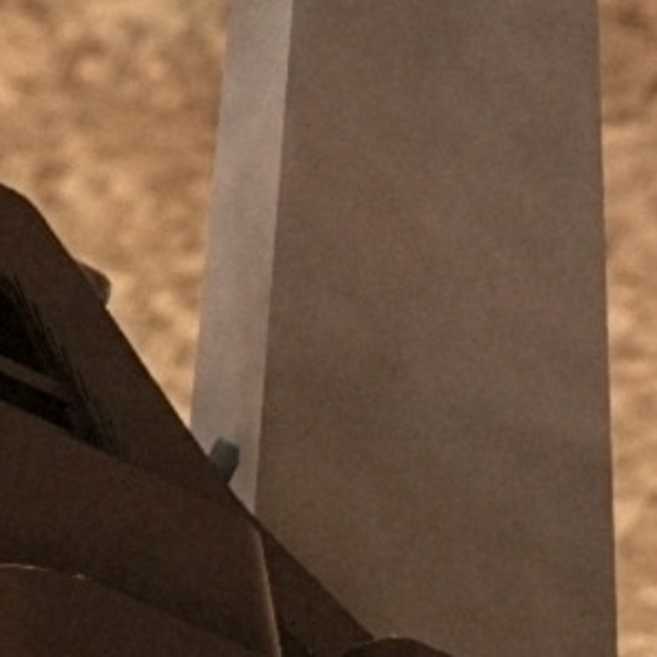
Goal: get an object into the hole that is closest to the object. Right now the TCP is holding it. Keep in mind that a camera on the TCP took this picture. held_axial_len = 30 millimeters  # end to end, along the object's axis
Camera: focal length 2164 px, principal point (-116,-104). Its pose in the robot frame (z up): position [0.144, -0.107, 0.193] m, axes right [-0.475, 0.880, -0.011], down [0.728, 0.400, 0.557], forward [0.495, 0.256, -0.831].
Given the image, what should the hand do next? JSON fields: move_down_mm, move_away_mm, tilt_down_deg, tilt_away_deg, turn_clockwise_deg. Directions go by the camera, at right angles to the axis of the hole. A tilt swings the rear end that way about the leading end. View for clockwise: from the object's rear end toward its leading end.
{"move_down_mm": 8.3, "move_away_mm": -1.3, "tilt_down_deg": 5, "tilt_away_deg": -1, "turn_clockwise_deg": 0}
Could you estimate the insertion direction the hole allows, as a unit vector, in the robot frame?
[0.00, 1.00, 0.00]
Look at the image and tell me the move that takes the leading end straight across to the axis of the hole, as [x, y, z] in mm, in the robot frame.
[5.5, 0.0, 6.3]
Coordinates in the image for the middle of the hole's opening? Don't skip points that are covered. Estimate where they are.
(221,462)
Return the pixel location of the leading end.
(98,301)
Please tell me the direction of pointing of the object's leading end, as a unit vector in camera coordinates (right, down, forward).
[0.85, 0.48, 0.23]
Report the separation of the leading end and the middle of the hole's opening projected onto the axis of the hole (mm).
15 mm
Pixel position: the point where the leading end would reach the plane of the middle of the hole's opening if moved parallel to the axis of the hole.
(249,364)
